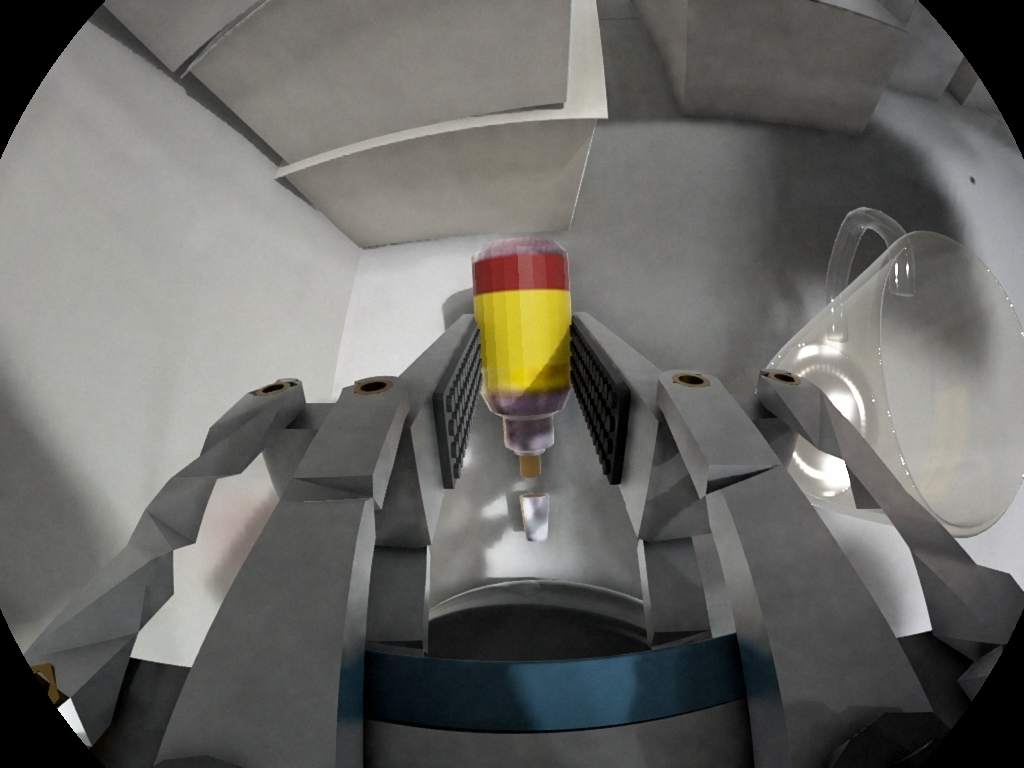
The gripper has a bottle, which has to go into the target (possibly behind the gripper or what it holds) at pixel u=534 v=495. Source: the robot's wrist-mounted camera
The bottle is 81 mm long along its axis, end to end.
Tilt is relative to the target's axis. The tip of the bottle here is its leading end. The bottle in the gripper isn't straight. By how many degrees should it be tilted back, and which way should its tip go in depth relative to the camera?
16.0°, tip toward the camera
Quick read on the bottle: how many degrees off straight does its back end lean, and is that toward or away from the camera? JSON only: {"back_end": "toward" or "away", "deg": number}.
{"back_end": "toward", "deg": 16.0}
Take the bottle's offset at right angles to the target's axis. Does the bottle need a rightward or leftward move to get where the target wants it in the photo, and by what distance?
Rightward, 0.9 mm
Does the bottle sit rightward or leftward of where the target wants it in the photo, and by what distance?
Leftward, 0.9 mm
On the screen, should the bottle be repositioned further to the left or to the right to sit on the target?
It should be repositioned further to the right.
